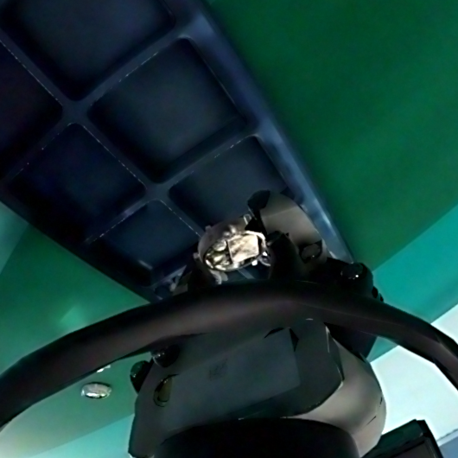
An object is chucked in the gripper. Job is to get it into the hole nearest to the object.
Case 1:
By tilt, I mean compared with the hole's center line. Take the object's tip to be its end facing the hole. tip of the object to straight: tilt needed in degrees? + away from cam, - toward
+8°
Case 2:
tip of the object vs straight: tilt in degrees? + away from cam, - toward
-8°
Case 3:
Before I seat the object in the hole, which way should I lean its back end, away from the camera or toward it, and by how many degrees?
Toward the camera, by 8 degrees.
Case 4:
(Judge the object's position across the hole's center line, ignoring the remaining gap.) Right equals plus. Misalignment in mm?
-10.7 mm
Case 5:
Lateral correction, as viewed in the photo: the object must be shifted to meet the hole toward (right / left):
Right
